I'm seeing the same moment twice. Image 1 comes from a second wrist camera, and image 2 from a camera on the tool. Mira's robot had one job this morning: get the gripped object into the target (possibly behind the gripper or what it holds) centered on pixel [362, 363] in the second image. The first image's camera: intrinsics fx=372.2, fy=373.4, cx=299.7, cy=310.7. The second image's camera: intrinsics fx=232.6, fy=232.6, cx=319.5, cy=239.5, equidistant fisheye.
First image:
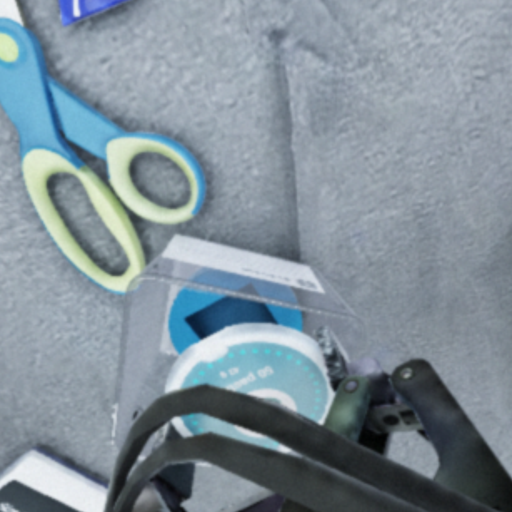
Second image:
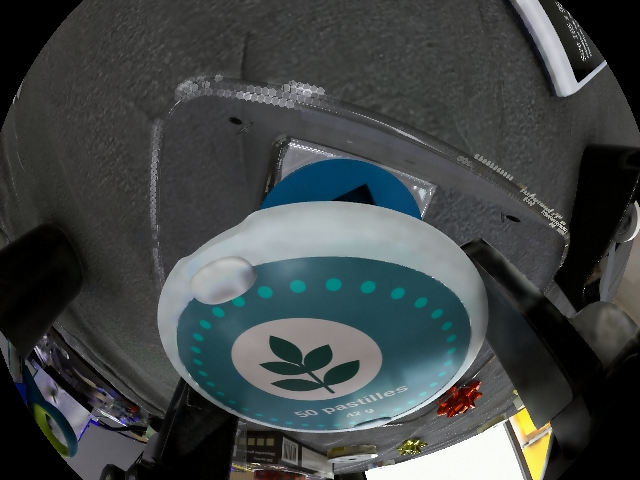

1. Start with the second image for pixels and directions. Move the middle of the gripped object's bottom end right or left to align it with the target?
right
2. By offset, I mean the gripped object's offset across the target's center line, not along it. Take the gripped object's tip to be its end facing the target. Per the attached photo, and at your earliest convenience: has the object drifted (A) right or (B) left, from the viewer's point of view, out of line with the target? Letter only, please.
B
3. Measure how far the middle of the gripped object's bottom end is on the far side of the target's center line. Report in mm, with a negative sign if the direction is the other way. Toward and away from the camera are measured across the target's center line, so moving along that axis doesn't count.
-2.5
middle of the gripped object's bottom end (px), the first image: [254, 395]
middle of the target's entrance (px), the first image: [233, 392]
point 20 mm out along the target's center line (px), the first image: [233, 425]
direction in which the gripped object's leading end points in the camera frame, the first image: [-0.14, -0.49, 0.86]
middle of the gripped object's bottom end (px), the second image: [324, 367]
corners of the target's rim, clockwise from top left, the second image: [170, 90], [571, 241], [415, 421], [191, 397]
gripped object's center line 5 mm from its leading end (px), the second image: [324, 385]
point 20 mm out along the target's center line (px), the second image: [374, 438]
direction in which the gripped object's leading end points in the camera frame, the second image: [-0.01, -0.43, 0.90]
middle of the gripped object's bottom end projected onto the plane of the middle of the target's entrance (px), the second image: [324, 361]
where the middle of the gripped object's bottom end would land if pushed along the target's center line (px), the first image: [254, 392]
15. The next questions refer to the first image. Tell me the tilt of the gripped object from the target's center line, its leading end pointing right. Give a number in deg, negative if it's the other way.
0
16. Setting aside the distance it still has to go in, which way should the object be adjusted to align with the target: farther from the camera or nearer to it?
Nearer
